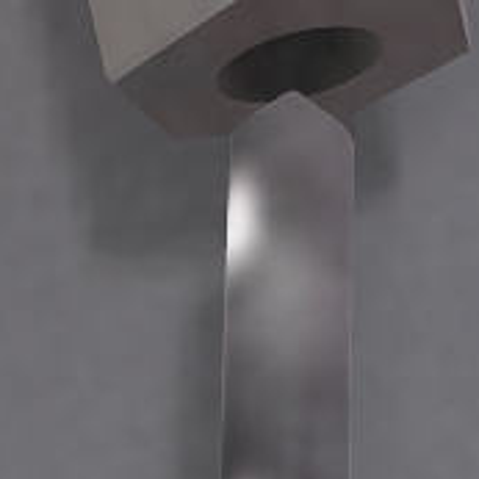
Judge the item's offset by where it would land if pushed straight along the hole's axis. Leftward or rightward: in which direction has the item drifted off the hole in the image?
Leftward
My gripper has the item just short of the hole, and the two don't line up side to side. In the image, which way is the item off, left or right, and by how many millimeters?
Left, 0.8 mm
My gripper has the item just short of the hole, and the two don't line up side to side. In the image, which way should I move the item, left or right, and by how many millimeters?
Right, 0.8 mm
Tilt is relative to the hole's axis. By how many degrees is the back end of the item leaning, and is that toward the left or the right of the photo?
12°, toward the left.
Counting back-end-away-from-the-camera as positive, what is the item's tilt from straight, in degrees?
-14 degrees
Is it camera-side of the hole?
Yes.
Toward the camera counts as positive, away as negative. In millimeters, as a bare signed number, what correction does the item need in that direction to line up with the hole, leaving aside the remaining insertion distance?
-3.1
